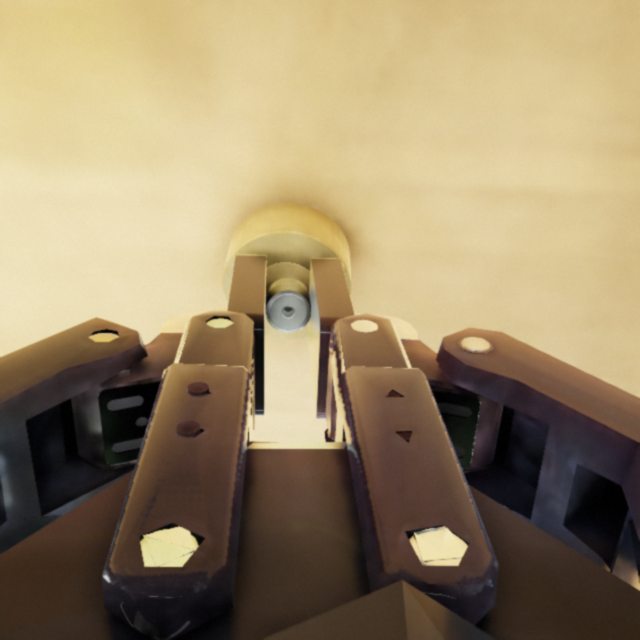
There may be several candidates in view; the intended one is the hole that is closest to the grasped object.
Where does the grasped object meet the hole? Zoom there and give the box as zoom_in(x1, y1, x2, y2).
zoom_in(220, 220, 360, 360)
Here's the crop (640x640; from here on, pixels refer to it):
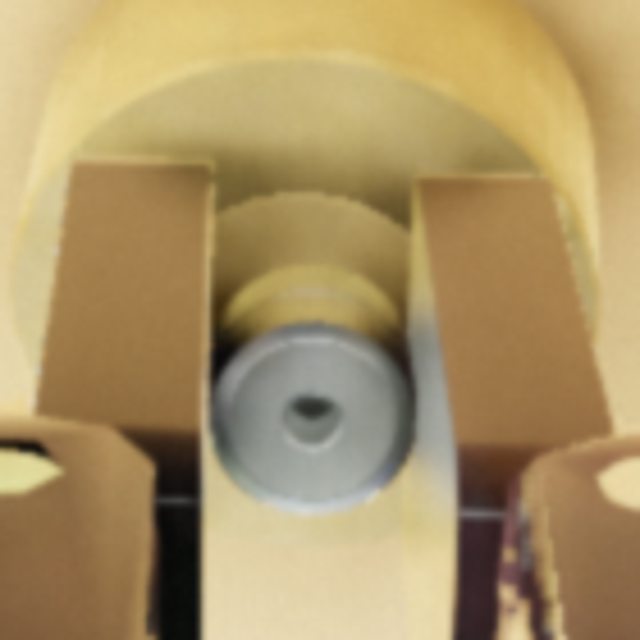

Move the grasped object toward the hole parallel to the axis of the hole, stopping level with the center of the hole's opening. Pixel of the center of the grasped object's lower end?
[314, 315]

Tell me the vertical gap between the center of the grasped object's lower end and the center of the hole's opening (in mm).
4.2

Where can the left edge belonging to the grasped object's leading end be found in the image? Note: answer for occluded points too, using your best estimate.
[209, 351]

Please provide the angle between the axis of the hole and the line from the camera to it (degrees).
33

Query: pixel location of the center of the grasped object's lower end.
[311, 359]

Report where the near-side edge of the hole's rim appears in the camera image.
[315, 192]

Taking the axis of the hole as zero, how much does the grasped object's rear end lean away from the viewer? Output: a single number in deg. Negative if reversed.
-17

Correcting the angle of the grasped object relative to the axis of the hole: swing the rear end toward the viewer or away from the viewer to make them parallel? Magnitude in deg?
17 degrees away

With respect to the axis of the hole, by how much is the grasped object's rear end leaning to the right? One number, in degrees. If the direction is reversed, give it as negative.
2

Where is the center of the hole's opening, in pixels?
[304, 315]
